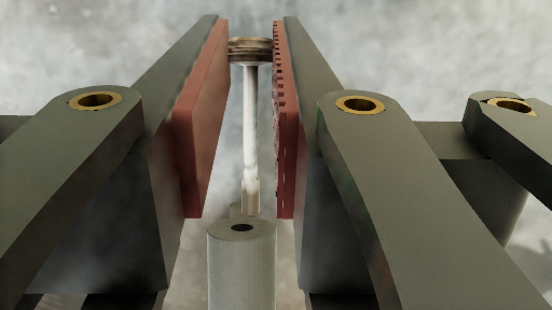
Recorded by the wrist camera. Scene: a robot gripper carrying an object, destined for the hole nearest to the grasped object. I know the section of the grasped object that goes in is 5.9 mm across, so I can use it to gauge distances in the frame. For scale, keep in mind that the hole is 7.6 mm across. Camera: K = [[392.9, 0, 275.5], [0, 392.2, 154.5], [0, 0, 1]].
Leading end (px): (250, 212)
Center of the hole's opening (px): (242, 227)
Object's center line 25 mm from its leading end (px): (250, 137)
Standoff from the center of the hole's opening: 5.9 mm
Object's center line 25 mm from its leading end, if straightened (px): (250, 137)
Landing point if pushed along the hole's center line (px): (250, 229)

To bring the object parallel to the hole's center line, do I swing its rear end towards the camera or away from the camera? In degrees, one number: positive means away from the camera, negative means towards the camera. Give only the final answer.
1

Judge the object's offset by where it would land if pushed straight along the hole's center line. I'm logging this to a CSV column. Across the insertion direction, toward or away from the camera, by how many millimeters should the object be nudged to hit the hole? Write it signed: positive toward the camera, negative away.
-2.1

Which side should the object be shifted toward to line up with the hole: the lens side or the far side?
the far side
